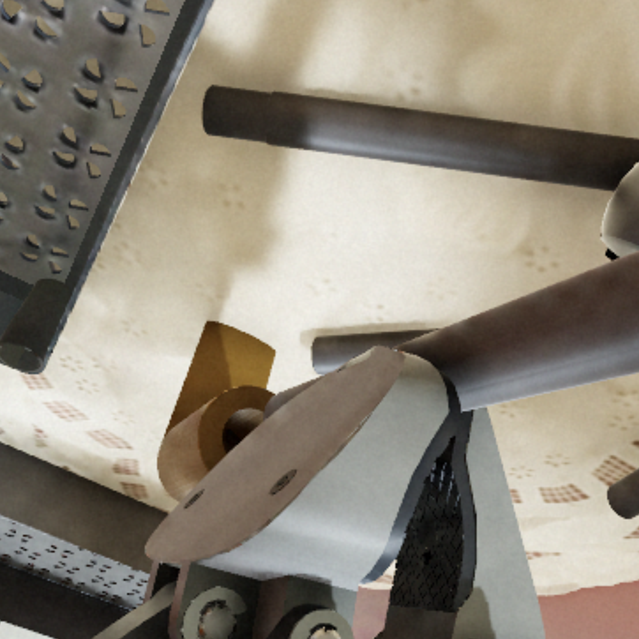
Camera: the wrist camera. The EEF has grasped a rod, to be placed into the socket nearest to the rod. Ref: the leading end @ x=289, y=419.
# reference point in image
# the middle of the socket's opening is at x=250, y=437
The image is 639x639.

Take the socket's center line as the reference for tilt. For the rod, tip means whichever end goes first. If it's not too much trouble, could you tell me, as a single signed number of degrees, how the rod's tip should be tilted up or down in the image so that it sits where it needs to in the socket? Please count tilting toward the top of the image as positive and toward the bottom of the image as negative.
-4°

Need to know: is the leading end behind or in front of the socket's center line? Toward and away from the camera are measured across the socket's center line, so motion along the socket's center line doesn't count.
behind

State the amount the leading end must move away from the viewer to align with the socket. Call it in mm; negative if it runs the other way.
-1.6

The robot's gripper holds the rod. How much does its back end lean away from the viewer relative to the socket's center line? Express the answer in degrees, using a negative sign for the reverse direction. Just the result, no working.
0

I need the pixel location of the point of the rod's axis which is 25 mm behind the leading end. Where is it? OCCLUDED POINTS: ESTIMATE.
x=335, y=405

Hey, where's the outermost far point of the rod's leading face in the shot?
x=313, y=407

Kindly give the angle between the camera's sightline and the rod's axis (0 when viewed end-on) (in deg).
24

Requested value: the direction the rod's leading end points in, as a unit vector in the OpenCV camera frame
[-0.47, 0.27, 0.84]

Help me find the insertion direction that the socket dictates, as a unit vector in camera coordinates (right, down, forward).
[-0.44, 0.32, 0.84]

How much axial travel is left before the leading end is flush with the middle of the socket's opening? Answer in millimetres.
24.5 mm

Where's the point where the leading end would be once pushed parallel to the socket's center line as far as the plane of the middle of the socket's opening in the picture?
x=256, y=435

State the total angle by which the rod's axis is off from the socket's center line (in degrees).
4
